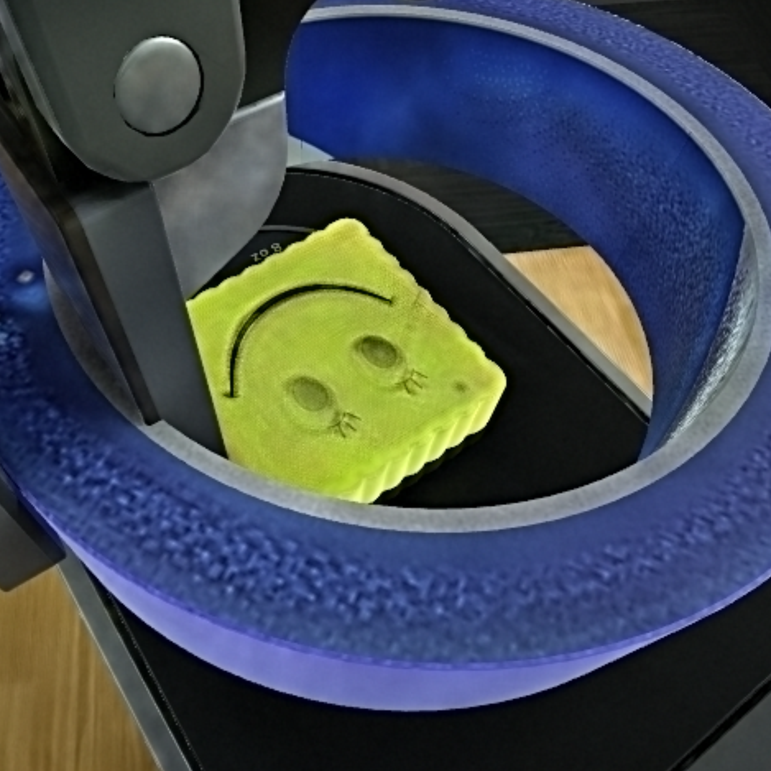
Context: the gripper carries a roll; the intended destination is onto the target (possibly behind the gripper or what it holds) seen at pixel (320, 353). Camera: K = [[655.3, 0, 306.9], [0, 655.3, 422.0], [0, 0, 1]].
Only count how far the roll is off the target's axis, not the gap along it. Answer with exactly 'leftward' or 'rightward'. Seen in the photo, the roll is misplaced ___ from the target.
rightward
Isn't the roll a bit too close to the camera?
Yes
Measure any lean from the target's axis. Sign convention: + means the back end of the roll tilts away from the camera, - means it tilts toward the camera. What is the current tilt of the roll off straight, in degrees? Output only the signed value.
+4
